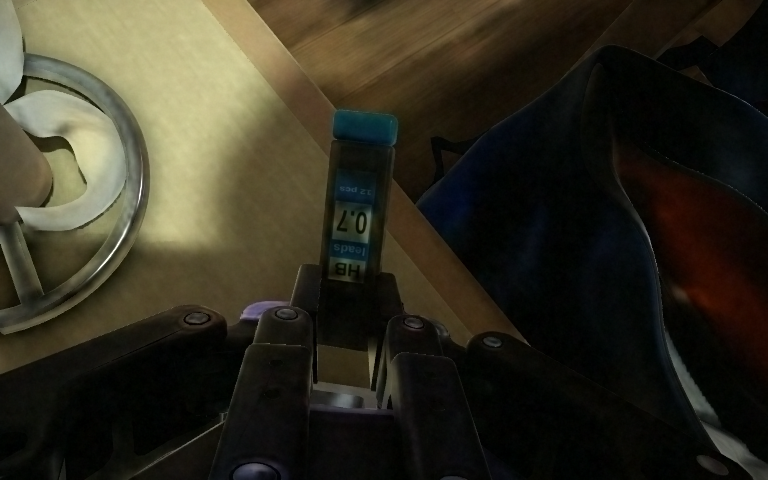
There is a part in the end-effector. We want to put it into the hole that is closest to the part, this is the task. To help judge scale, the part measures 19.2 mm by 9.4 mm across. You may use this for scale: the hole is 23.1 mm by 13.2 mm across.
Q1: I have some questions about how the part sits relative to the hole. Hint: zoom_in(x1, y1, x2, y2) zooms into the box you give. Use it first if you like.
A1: zoom_in(110, 50, 540, 480)
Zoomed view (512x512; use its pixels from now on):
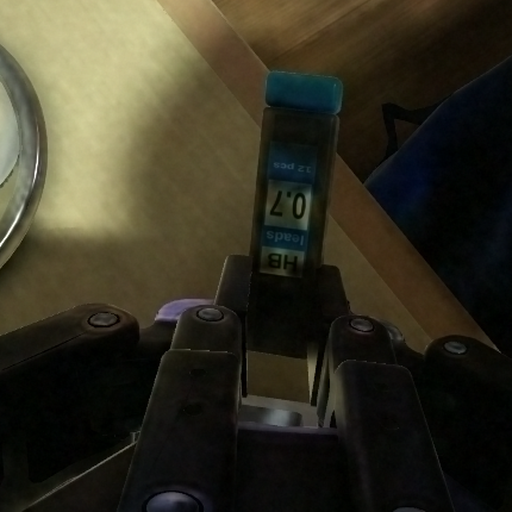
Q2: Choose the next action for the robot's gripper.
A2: Tilt the part's rear end 4.8° to the right, pivoting on its leading end. Twist it 13.0° anticlockwise, as seen from its rear end. Then guide it straight in.
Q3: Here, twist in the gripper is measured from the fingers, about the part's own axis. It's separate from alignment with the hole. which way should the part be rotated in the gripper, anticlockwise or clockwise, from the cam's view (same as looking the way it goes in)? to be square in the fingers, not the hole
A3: anticlockwise
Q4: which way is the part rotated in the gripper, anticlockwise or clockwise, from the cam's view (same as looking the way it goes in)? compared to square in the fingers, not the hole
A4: clockwise
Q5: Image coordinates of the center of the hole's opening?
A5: (262,417)
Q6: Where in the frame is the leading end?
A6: (277,350)
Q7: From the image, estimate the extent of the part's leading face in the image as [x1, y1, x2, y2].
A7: [238, 340, 314, 362]
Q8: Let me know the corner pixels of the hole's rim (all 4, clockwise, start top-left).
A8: (223,401), (301,412), (304,434), (219,422)
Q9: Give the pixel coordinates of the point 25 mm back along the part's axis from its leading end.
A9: (286,262)
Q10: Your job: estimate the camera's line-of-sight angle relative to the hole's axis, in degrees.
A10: 65.2
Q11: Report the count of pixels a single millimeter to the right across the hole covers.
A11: 3.6
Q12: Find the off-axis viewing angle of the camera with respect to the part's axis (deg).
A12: 69.4
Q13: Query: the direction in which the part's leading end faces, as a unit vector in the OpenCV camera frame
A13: [-0.11, 0.98, 0.15]
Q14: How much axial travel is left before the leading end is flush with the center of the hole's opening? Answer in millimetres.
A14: 20 mm
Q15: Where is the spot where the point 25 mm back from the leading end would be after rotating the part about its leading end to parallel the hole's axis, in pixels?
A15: (294,262)
